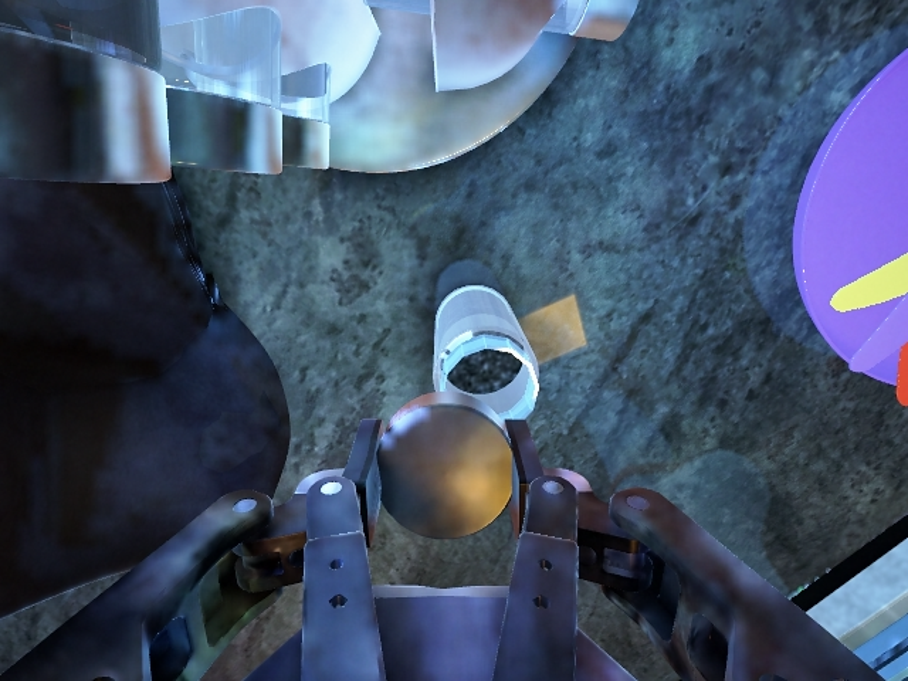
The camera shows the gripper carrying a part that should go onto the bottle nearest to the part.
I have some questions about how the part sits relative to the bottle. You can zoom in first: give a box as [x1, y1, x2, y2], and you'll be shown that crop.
[310, 300, 580, 570]
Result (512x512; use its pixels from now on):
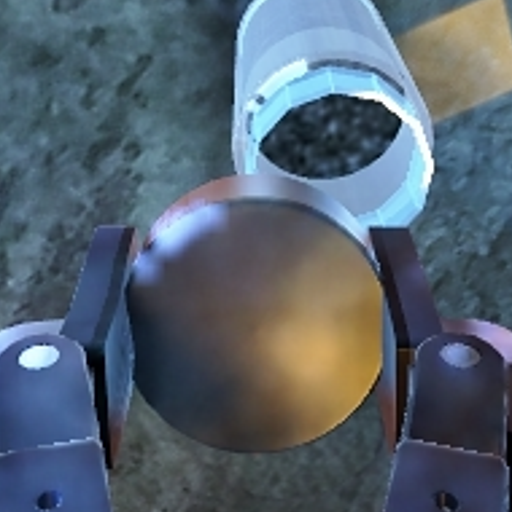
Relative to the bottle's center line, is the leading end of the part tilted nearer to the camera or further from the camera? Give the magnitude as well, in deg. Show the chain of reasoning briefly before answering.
If it were straight, the part would be seen about 32° from end-on
It's seen about 22° from end-on
Its rear end leans 32 - 22 = 10° nearer to the camera, so its leading end points further from the camera
Answer: 10 deg further
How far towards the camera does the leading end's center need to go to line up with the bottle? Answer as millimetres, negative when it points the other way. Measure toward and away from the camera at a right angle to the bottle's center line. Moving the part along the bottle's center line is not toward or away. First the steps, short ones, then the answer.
Leading end at (256,292), bottle at (339,174)
Gap along the axis ≈ 26.9 mm
Pushed straight on, it lands at (255,219)
Its miss has a component of 36.1 px further from the camera
Scale that way ≈ 4.53 px/mm
Offset = 36.1 / 4.53 = 8.0 mm
Answer: 8.0
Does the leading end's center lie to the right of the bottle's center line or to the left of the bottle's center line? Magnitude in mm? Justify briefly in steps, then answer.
Leading end at (256,292), bottle at (339,174)
Gap along the axis ≈ 26.9 mm
Pushed straight on, it lands at (255,219)
Its miss has a component of 88.1 px to the left
Scale that way ≈ 5.05 px/mm
Offset = 88.1 / 5.05 = 17.4 mm
Answer: 17.4 mm left
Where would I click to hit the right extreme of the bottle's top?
(432,164)
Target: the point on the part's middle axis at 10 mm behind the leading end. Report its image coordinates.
(256,316)
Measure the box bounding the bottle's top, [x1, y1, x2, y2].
[246, 87, 431, 256]
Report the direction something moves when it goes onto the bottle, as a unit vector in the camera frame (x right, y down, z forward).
[-0.02, -0.33, 0.95]
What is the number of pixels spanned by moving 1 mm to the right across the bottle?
5.1
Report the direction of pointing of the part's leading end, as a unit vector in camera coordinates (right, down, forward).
[-0.01, -0.15, 0.99]
